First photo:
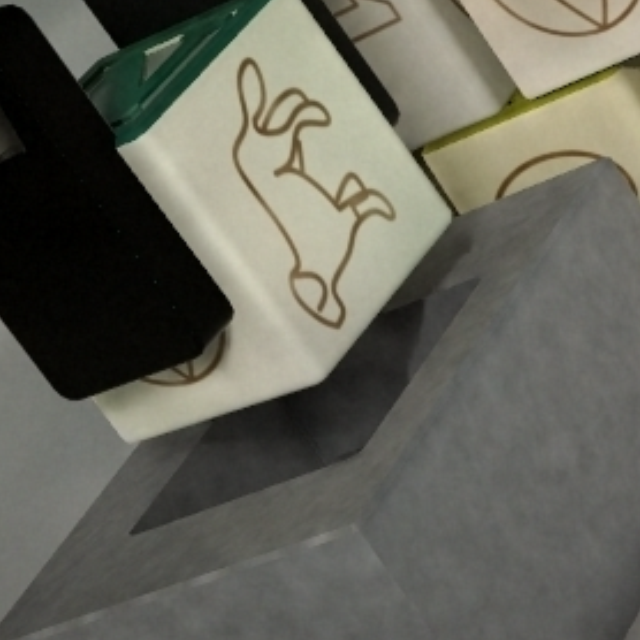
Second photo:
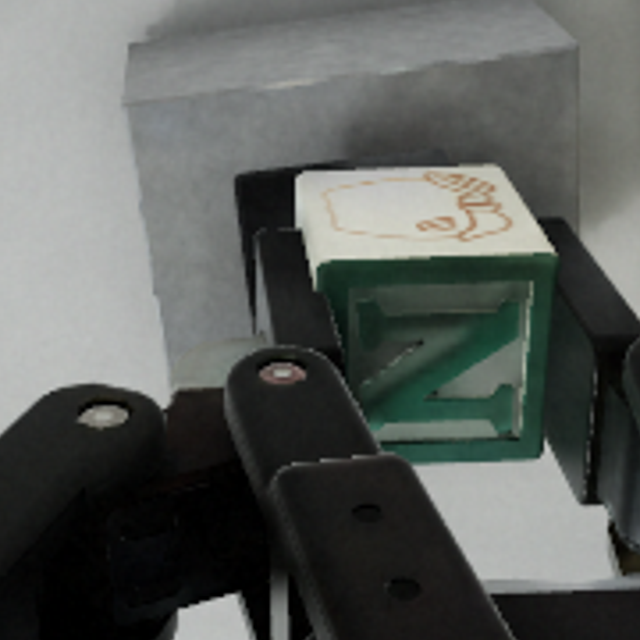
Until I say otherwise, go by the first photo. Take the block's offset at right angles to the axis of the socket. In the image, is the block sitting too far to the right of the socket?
Yes
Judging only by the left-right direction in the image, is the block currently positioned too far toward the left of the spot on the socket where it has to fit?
No
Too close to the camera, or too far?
Too far.
